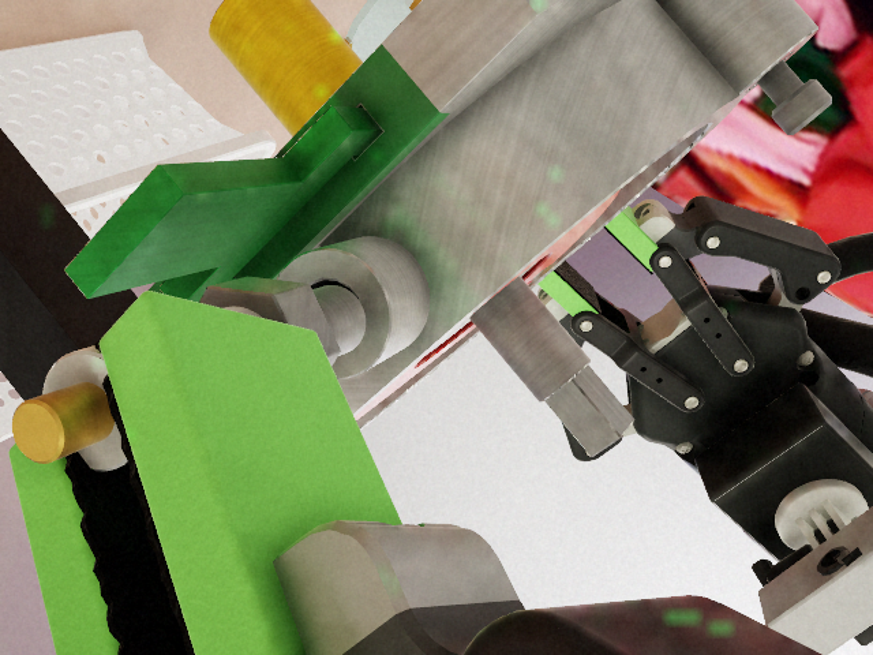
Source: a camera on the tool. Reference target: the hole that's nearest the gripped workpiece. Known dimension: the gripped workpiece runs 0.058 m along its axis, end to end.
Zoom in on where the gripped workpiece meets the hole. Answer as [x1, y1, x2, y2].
[250, 210, 450, 410]
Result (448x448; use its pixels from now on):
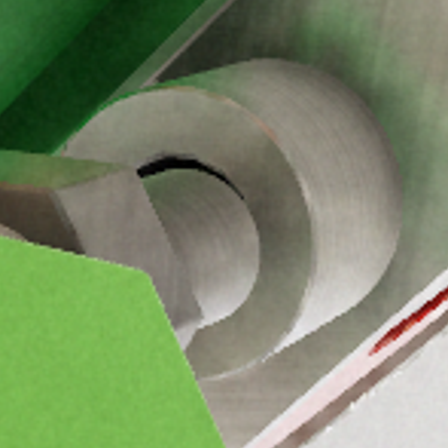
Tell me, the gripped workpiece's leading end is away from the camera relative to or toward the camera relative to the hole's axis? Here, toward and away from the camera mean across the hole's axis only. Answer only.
toward
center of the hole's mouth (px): [177, 235]
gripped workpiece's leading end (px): [192, 245]
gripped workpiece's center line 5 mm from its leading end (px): [154, 259]
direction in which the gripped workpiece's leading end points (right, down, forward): [0.37, -0.18, 0.91]
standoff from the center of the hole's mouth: 5 mm
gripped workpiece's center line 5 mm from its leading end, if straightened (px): [157, 258]
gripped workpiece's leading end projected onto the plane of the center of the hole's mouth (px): [227, 232]
